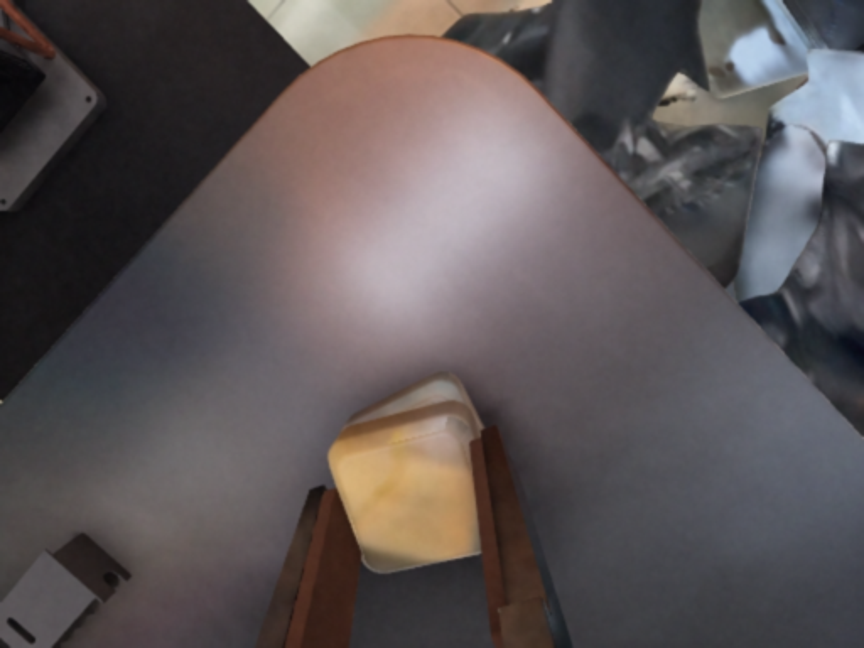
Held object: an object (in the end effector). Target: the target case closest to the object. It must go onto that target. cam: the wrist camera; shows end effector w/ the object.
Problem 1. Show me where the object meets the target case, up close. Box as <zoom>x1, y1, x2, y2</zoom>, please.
<zoom>290, 290, 600, 600</zoom>
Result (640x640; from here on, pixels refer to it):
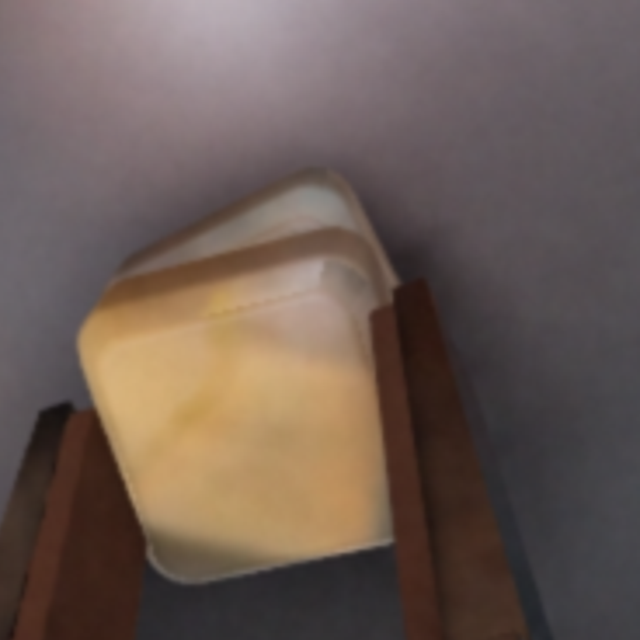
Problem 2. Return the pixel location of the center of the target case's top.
[267, 366]
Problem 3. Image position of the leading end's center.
[266, 384]
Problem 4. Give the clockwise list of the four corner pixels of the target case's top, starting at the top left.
[95, 308], [321, 198], [440, 425], [215, 527]
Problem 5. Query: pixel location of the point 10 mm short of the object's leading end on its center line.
[255, 424]
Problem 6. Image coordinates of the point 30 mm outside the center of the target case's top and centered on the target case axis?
[233, 497]
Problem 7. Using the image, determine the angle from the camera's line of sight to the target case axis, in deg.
23 deg
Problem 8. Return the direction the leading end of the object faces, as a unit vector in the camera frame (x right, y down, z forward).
[0.10, -0.16, 0.98]
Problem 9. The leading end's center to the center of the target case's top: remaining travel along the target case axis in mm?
0.9 mm
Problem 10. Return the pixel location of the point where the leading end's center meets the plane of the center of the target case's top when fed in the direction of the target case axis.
[267, 381]
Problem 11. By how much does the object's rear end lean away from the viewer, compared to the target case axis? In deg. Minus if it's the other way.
2
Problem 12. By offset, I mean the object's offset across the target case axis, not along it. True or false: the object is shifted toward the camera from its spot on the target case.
False
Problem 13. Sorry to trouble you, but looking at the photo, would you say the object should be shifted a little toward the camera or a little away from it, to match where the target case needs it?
toward
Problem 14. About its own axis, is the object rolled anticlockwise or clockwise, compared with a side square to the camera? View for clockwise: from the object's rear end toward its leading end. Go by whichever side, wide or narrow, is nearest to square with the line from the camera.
Anticlockwise
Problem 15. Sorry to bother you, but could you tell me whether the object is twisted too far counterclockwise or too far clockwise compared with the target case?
Clockwise
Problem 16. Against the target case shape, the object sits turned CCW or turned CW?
CW
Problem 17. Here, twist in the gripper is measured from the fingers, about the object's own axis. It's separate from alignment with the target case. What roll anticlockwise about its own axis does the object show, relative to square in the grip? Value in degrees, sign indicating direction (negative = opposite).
-5
